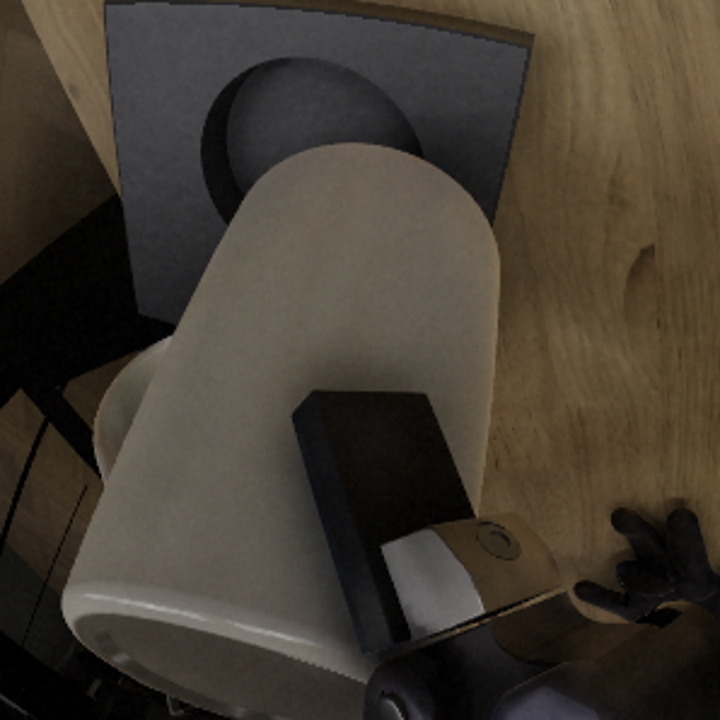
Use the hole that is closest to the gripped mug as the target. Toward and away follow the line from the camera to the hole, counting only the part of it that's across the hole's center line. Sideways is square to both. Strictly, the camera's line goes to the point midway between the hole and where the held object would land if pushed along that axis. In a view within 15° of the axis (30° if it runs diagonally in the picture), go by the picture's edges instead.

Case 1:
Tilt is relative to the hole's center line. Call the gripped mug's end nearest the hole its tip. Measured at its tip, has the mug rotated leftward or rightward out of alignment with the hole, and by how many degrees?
Leftward, 8°
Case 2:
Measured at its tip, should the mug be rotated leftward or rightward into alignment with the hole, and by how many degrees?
Rightward, 8°
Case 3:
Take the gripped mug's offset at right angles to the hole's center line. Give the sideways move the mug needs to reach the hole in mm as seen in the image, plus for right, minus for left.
-34 mm
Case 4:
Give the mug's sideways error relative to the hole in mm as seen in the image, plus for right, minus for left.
+34 mm
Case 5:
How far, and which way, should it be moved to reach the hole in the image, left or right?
34 mm left
